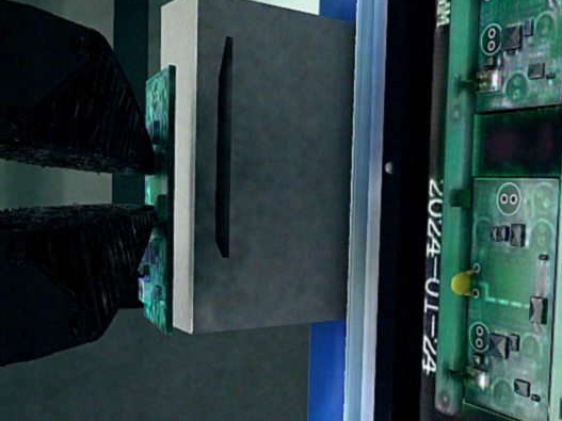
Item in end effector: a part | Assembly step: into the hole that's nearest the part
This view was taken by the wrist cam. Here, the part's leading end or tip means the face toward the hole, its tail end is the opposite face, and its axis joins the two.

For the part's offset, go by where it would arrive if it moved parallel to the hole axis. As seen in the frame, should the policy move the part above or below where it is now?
Above

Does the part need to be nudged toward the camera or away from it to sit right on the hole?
Away from it

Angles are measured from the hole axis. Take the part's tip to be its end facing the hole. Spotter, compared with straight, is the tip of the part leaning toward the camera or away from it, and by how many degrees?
Away from the camera, 9°

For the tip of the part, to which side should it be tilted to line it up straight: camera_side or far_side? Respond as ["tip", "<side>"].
["tip", "camera_side"]
